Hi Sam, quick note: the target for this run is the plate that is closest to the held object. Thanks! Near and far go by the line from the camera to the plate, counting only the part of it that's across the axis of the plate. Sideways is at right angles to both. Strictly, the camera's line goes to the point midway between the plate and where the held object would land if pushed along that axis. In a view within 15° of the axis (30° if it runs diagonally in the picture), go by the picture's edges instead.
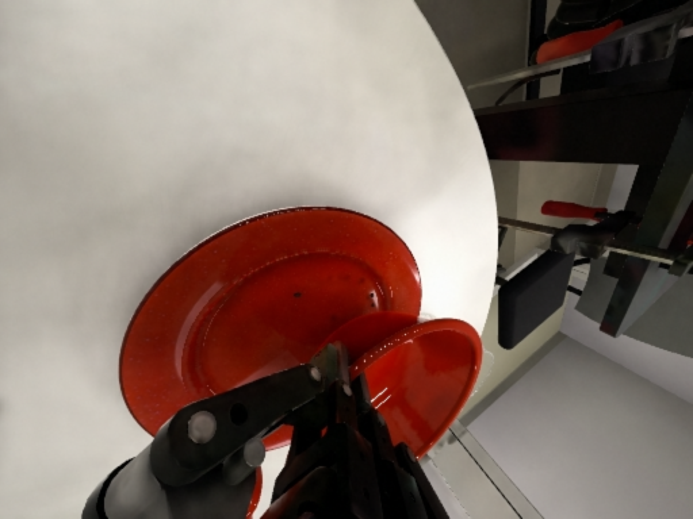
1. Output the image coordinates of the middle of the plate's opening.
[321, 346]

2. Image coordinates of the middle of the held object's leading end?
[359, 359]

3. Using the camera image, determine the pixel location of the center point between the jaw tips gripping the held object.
[337, 359]

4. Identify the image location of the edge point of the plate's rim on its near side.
[260, 249]

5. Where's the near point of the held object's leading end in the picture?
[341, 324]

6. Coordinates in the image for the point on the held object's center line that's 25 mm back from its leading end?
[374, 381]

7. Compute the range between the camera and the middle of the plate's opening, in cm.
23.7 cm

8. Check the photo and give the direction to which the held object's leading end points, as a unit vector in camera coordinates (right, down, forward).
[-0.45, -0.36, 0.82]

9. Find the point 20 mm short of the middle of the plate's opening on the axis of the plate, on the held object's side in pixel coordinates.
[329, 362]

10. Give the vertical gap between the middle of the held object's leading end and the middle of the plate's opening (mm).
24.8 mm

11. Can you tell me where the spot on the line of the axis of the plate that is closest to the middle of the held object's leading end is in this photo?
[331, 366]

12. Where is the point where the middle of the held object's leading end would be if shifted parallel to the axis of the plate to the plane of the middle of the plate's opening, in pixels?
[348, 341]

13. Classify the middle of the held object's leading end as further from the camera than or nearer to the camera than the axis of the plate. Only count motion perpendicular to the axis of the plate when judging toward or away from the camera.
Further

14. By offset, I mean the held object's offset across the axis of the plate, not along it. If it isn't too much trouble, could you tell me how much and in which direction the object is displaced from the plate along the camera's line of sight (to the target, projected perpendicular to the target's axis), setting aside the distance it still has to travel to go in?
14.7 mm away from the camera

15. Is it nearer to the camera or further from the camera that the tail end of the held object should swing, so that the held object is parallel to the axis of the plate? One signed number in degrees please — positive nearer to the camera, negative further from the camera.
-1
